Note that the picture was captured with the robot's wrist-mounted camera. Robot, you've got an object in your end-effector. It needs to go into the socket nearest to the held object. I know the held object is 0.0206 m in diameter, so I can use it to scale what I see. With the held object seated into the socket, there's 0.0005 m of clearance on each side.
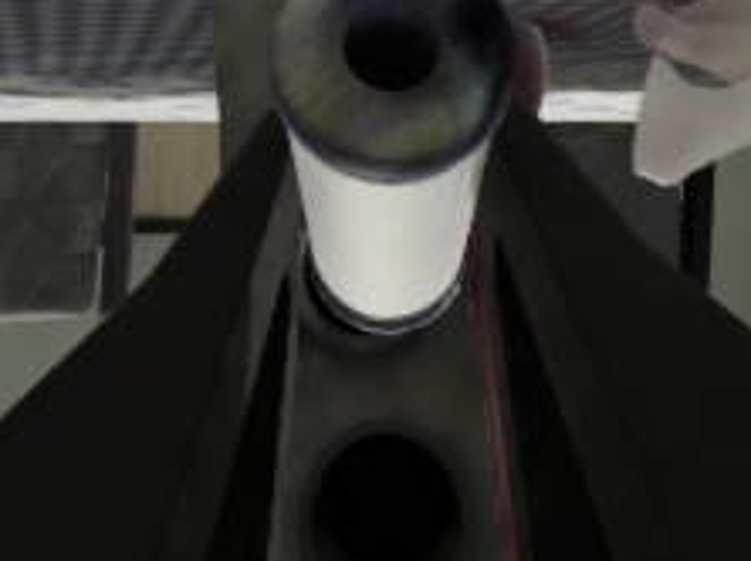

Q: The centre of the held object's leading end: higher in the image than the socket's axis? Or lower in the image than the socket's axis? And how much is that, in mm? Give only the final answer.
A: 4.5 mm higher
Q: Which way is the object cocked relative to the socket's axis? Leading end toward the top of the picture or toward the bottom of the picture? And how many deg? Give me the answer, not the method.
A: 16° down
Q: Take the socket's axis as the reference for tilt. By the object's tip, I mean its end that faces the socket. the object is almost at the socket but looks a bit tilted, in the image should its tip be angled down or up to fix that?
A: its tip should be angled up.
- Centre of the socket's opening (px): (360, 271)
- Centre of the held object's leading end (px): (387, 244)
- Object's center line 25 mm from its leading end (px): (388, 180)
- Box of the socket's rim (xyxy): [291, 196, 430, 350]
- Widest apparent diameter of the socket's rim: 154 px
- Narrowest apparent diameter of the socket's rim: 139 px
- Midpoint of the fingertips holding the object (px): (388, 137)
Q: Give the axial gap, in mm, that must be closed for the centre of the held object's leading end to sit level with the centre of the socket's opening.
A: Unclear when looking along the axis: about 19 to 37 mm. A side view would settle it.
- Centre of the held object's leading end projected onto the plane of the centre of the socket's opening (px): (390, 239)
